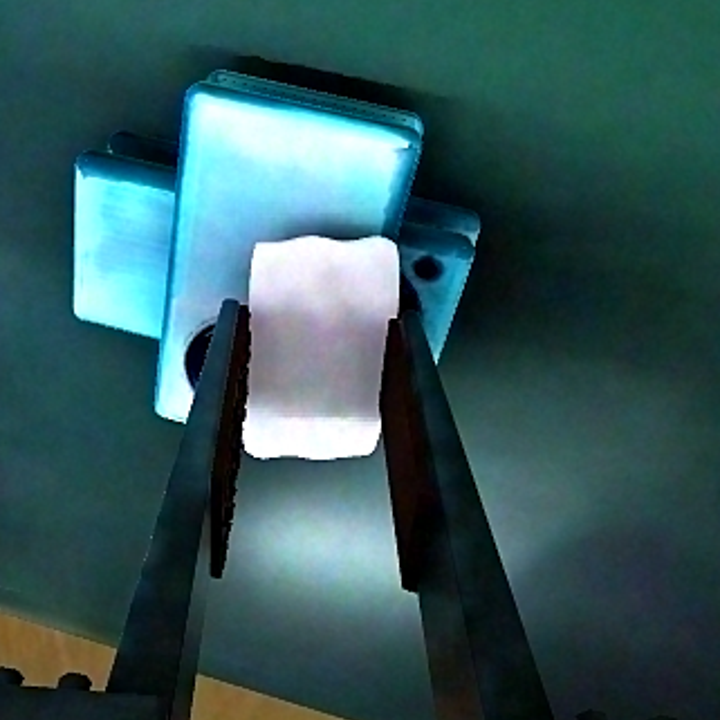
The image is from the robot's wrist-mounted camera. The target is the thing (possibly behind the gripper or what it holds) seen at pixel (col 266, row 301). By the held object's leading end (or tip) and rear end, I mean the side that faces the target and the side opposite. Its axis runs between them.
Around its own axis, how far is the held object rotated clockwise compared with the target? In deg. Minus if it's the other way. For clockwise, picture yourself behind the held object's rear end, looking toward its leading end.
-6
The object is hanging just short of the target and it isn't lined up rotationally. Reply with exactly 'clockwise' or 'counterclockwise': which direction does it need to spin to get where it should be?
clockwise
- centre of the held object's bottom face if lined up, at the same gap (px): (257, 328)
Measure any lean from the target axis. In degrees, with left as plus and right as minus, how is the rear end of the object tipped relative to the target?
-7°
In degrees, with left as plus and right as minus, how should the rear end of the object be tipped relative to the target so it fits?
+7°
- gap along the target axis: 11 mm
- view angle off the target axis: 38°
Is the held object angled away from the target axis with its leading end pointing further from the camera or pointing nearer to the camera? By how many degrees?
further, 8°
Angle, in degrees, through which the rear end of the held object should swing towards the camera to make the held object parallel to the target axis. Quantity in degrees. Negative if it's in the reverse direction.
-8
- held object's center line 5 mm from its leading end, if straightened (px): (316, 362)
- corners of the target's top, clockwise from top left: (185, 91), (419, 143), (329, 466), (153, 417)
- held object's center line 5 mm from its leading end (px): (319, 361)
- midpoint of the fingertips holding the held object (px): (316, 351)
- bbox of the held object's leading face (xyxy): [244, 233, 397, 451]
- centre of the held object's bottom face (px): (319, 348)
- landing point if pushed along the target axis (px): (325, 320)
